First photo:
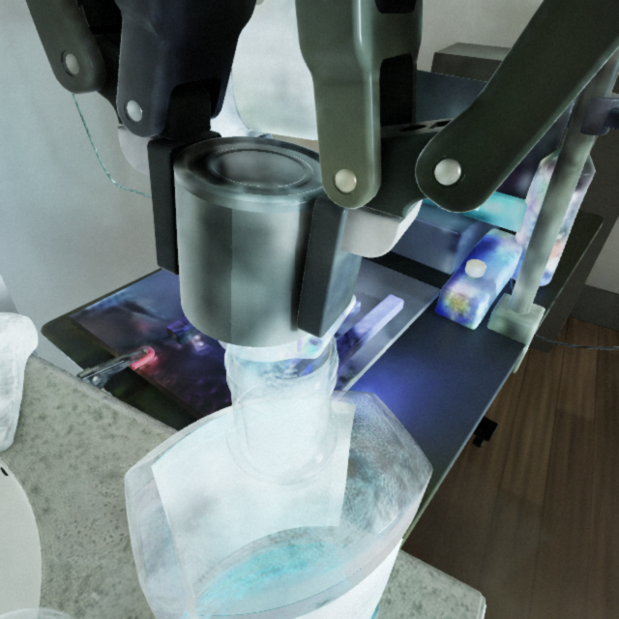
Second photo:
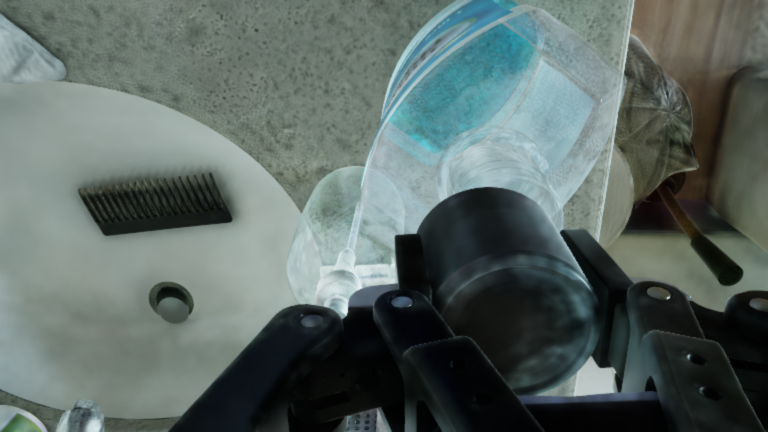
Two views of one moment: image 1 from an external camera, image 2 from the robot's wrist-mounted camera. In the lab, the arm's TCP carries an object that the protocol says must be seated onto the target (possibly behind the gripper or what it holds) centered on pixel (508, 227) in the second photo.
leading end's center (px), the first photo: [255, 299]
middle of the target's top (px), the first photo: [282, 342]
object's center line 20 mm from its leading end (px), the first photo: [257, 241]
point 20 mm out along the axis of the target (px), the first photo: [282, 290]
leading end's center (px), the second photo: [484, 252]
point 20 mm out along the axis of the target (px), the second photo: [518, 258]
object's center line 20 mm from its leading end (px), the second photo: [497, 285]
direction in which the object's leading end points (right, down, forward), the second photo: [-0.01, -0.38, 0.92]
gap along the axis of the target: 14 mm
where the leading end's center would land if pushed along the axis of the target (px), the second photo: [480, 231]
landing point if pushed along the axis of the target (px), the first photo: [256, 335]
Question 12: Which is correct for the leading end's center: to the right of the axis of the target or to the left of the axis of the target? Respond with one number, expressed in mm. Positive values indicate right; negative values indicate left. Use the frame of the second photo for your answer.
-9
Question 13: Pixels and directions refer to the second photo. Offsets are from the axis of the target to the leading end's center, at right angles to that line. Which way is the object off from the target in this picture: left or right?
left
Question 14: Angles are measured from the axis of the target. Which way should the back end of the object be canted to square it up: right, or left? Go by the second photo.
It should be canted left.
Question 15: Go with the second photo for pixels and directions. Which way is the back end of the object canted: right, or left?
It's canted right.
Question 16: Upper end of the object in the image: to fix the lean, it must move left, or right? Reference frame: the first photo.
left
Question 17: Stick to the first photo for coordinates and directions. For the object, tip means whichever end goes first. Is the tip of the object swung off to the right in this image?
No.
